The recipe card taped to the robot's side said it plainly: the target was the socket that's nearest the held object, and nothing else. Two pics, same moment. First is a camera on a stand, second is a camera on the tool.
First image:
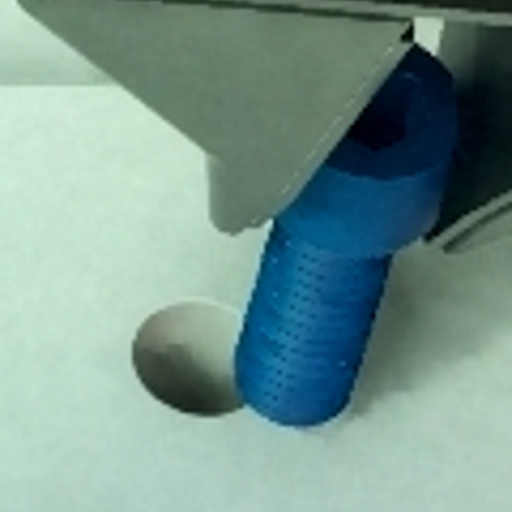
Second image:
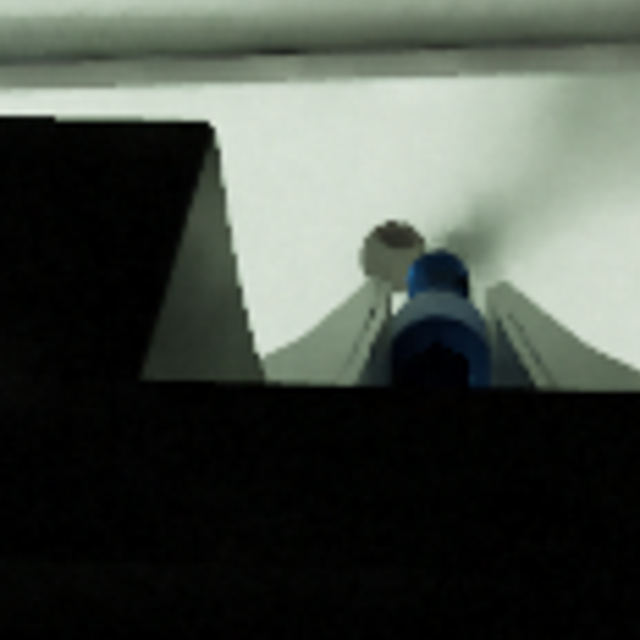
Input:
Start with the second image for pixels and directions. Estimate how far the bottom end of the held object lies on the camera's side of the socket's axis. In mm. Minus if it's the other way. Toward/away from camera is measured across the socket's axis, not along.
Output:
-1.6
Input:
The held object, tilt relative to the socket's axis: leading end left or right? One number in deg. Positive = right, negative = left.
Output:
-1
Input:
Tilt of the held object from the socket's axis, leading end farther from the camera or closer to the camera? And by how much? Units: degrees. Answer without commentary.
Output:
Farther, 4°
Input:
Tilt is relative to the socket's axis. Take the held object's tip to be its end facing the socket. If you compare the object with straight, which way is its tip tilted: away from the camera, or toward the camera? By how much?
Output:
Away from the camera, 4 degrees
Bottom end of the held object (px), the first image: x=291, y=378
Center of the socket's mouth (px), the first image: x=201, y=356
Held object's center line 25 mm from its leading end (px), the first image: x=357, y=133
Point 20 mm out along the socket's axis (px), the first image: x=243, y=177
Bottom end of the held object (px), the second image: x=438, y=282
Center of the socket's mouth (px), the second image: x=394, y=257
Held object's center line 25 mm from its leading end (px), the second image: x=437, y=365
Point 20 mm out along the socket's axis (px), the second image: x=383, y=329
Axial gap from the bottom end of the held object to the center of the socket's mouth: 1.4 mm
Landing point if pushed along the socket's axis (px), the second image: x=438, y=277
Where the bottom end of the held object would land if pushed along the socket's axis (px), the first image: x=288, y=390
